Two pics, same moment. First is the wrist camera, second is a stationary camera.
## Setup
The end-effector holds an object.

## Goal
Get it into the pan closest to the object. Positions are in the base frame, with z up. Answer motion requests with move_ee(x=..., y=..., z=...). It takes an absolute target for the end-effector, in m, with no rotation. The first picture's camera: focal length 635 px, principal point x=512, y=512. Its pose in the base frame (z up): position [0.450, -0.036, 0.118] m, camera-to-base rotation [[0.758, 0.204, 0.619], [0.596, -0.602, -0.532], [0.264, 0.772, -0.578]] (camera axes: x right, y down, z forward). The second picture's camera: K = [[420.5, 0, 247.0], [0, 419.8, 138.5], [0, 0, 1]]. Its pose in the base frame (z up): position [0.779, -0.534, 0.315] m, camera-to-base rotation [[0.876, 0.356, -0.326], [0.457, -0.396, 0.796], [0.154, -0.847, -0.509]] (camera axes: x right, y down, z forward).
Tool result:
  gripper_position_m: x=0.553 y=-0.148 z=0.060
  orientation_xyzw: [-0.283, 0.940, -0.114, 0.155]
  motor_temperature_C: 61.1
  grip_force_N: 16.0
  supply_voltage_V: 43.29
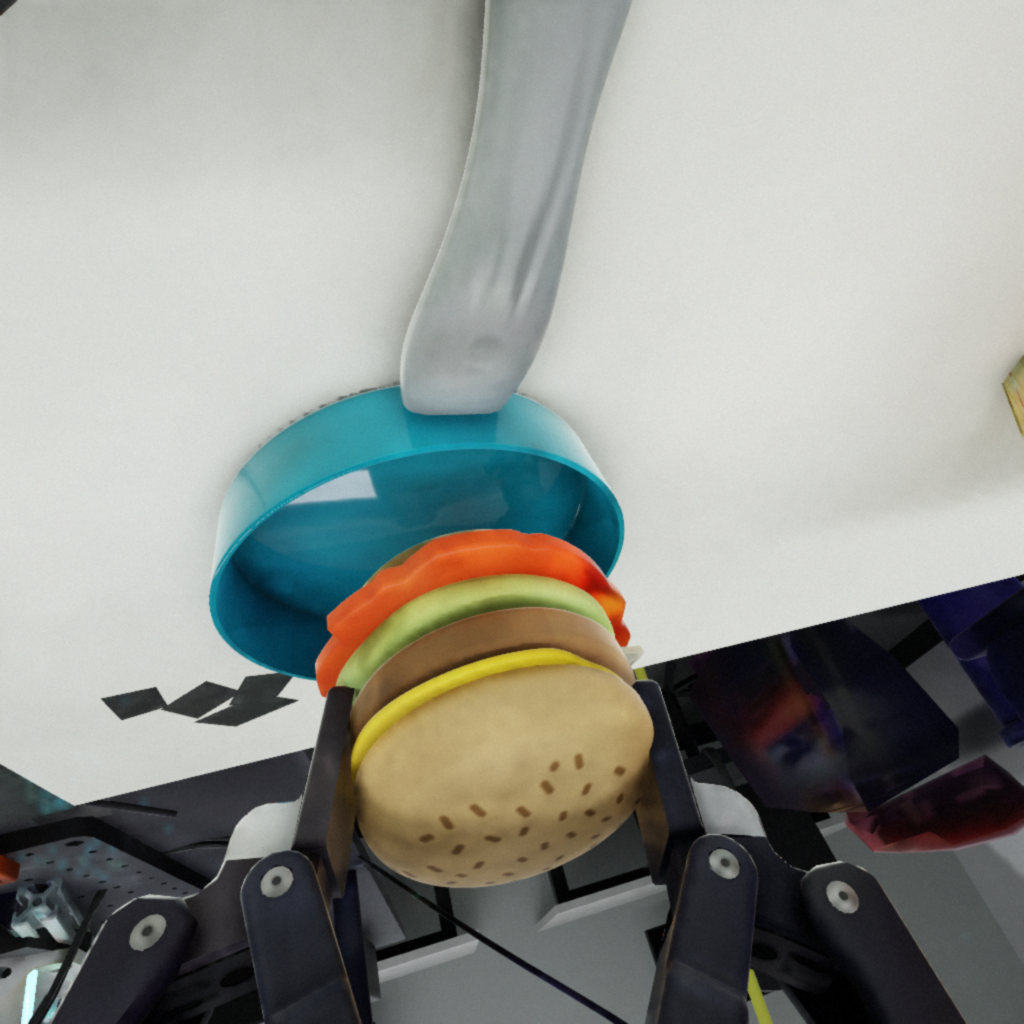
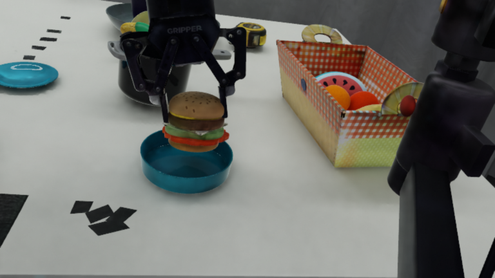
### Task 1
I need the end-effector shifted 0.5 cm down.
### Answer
move_ee(x=0.553, y=-0.148, z=0.055)
